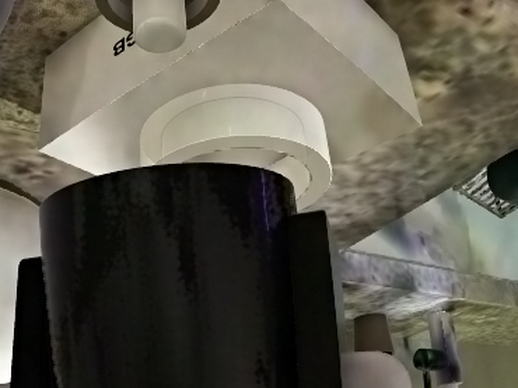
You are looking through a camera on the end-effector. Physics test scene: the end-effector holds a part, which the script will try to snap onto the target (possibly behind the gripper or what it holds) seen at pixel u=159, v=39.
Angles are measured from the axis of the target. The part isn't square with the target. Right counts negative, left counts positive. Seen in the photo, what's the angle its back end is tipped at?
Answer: -3°
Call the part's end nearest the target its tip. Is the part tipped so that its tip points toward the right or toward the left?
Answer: Its tip points toward the left.
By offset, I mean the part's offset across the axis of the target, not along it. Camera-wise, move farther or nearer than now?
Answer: Nearer
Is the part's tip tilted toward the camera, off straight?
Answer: Yes.
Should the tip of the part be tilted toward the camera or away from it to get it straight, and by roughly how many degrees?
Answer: Away from the camera, 11°
